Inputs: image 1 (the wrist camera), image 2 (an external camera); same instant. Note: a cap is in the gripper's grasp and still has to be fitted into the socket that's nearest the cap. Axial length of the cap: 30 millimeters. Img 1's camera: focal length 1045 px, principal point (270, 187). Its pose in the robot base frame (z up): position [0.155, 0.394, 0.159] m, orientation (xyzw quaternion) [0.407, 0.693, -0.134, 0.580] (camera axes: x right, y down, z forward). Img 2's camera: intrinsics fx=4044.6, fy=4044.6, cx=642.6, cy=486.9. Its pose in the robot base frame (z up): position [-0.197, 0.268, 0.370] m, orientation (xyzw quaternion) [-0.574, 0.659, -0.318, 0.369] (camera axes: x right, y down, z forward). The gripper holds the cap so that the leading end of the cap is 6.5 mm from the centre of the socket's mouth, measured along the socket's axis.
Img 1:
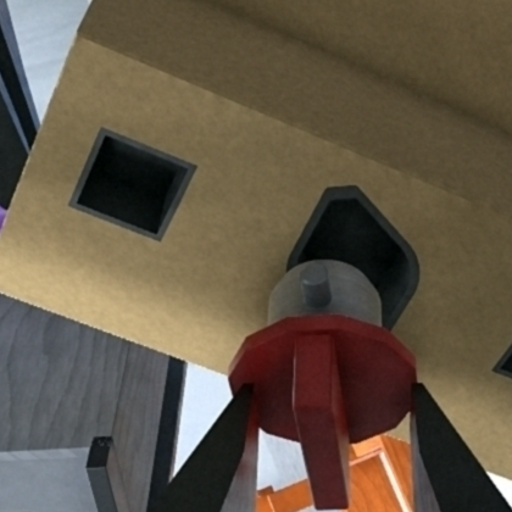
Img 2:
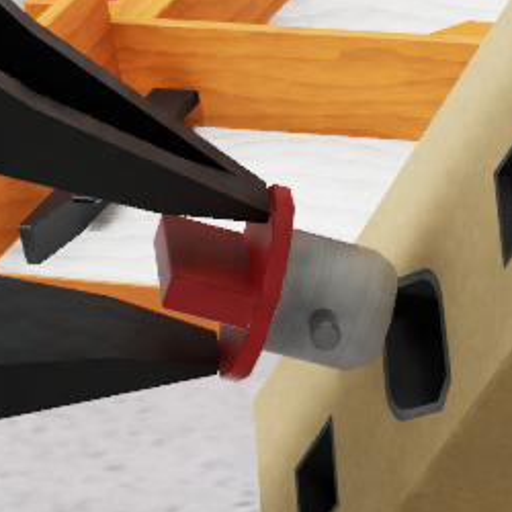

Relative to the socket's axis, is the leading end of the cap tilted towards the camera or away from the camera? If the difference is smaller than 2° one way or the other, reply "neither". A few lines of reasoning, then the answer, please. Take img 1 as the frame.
Leading end at (325, 290)
30 mm back along its center line: (322, 459)
If it were straight, that would be at (325, 433)
The difference has a component of 27.7 px away from the camera
At about 5.55 px/mm, that's 27.7 / 5.55 = 5.0 mm
Its rear end leans asin(5.0 / 30) = 10° that way, so its leading end points towards the camera
So: Towards
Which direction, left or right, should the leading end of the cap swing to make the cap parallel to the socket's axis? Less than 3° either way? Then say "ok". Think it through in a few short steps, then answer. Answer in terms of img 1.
Leading end at (325, 290)
30 mm back along its center line: (322, 459)
If it were straight, that would be at (325, 433)
The difference has a component of 4.5 px left
At about 7.72 px/mm, that's 4.5 / 7.72 = 0.6 mm
Its rear end leans asin(0.6 / 30) = 1° that way, so its leading end points right
So: ok
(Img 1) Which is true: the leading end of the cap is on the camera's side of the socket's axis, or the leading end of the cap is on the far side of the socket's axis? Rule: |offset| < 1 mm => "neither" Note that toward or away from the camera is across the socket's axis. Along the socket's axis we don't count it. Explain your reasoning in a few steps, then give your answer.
Img 1: leading end at (325, 290), socket at (352, 274)
Img 2: leading end at (381, 315), socket at (413, 344)
Let g be the gap along the axis, d the offset away from img 1's camera, and s the offset to the right in img 1
s ≈ -4.4 mm
In img 1 it looks 2.4 mm out along the axis: 0.6 g + 0.8 d + 0.02 s = 2.4
In img 2 it looks 4.8 mm out along the axis: 0.94 g + 0.31 d + 0.15 s = 4.8
Solving: g = 6.4 mm, d = -1.7 mm
So: Camera's side
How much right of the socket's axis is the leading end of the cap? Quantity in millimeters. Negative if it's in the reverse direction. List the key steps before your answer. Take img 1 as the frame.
Leading end at (325, 290), socket at (352, 274)
Gap along the axis ≈ 6.5 mm
Pushed straight in, it lands at (324, 265)
Its miss has a component of 27.7 px left
Scale that way ≈ 6.34 px/mm
Offset = 27.7 / 6.34 = 4.4 mm
So: -4.4
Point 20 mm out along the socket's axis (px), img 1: (356, 358)
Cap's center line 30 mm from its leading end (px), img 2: (164, 260)
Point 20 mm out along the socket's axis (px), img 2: (274, 322)
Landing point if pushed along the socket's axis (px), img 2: (426, 323)
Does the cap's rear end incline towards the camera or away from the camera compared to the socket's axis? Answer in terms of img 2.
Away
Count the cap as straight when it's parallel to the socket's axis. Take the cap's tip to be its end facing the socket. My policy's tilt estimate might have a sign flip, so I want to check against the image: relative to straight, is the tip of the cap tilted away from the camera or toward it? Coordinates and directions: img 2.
The tip is tilted toward the camera.
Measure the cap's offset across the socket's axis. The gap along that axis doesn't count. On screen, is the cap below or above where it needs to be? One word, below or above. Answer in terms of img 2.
above
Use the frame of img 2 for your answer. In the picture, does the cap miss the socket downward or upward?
It misses upward in the picture.
